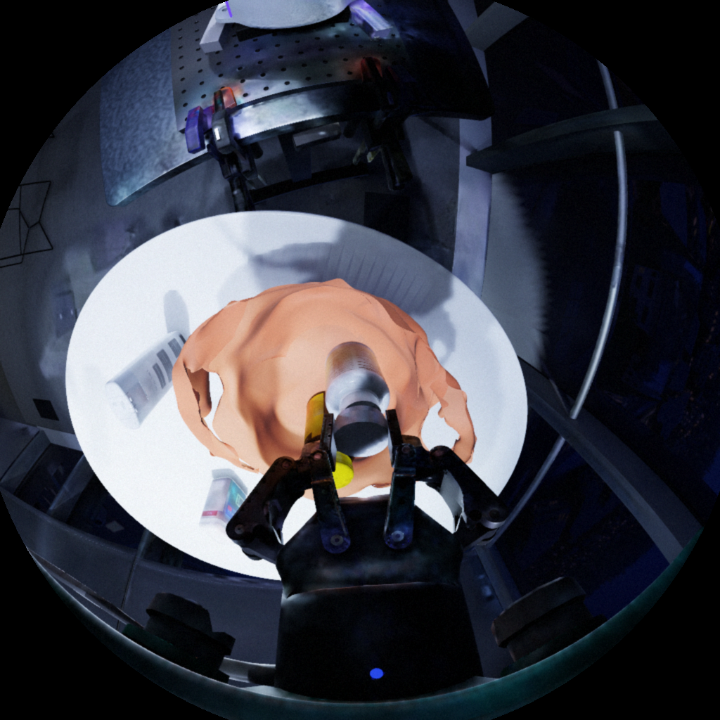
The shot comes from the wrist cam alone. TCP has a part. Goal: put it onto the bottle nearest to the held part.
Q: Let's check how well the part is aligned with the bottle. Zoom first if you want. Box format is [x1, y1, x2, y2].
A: [310, 370, 410, 470]
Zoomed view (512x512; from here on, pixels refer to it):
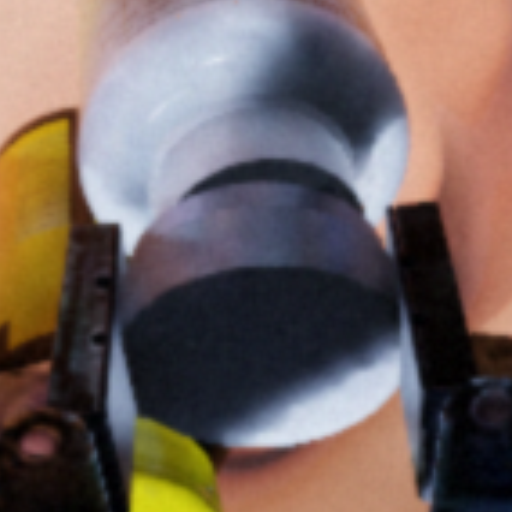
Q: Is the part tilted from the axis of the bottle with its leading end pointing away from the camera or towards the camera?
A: Towards
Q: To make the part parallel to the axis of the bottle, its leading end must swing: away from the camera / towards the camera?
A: Away
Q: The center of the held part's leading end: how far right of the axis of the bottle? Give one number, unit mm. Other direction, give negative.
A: -2
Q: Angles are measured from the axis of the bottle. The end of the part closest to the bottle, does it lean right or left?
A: It leans right.
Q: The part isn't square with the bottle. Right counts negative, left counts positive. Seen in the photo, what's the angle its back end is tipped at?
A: 6°
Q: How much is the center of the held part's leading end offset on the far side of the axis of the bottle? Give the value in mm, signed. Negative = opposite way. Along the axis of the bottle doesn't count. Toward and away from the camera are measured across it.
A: -6
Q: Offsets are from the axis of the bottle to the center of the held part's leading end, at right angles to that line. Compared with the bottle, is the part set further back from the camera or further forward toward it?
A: Further forward
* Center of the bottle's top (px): [264, 244]
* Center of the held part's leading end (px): [258, 274]
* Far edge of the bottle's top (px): [280, 321]
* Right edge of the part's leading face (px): [386, 257]
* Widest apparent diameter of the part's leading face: 257 px
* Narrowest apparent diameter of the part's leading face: 172 px
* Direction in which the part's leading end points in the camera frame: [-0.04, -0.56, 0.83]
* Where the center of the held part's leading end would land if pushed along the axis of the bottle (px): [246, 215]
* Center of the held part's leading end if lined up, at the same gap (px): [277, 303]
